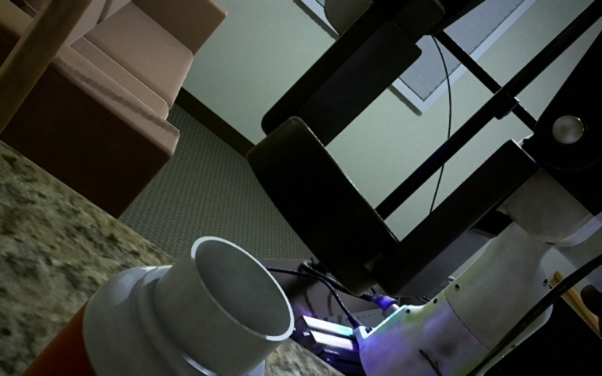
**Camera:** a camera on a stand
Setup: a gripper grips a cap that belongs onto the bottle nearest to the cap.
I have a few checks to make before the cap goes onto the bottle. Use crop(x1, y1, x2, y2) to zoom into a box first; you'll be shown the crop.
crop(90, 6, 460, 376)
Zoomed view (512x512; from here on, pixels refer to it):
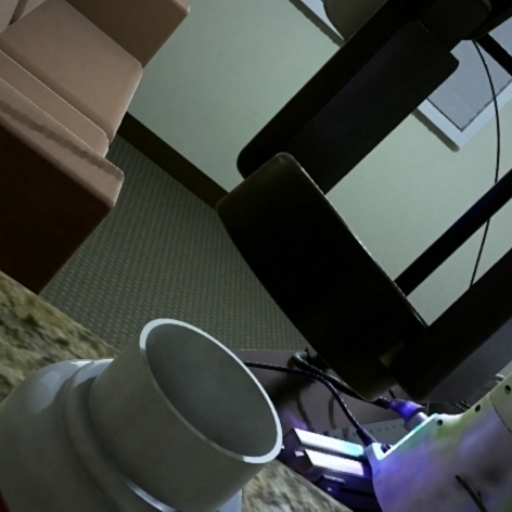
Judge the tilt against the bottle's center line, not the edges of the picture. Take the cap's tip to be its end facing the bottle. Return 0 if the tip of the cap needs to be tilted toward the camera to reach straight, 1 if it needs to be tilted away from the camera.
1
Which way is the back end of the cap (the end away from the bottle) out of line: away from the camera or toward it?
Away from the camera
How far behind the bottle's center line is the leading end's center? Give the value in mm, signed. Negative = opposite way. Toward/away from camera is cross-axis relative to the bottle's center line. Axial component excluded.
-4
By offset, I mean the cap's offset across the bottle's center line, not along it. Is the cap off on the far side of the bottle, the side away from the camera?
No
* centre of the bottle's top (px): (213, 386)
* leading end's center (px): (293, 302)
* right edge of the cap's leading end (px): (371, 401)
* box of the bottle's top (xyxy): [138, 318, 281, 461]
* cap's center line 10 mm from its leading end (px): (342, 263)
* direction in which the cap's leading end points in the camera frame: [-0.78, 0.62, 0.07]
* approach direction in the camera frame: [-0.67, 0.69, 0.28]
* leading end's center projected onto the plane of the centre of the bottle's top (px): (203, 393)
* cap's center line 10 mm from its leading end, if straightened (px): (336, 259)
